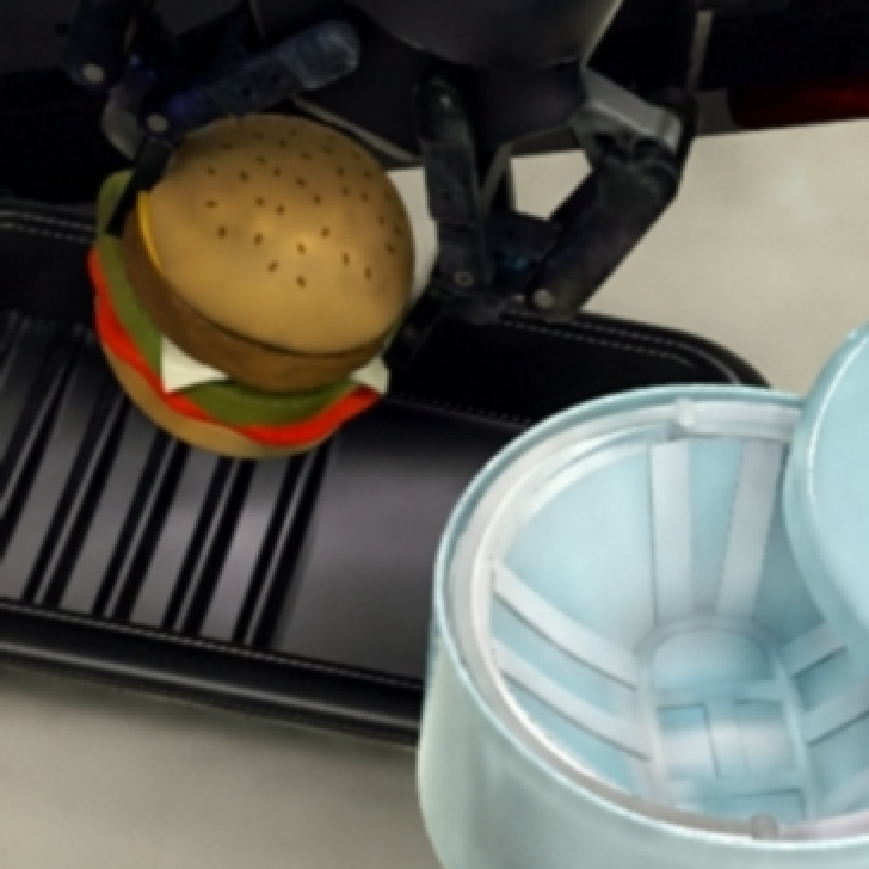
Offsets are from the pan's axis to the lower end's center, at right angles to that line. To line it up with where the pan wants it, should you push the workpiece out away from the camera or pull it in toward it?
Pull in
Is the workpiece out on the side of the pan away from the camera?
Yes
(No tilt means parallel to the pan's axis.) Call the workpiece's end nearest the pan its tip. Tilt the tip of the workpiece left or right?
Right
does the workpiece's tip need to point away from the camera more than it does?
no
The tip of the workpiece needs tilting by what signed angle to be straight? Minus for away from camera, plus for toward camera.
+8°
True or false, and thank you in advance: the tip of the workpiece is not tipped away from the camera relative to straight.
False
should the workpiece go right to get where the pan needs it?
yes
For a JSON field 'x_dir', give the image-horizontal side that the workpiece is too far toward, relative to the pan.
left
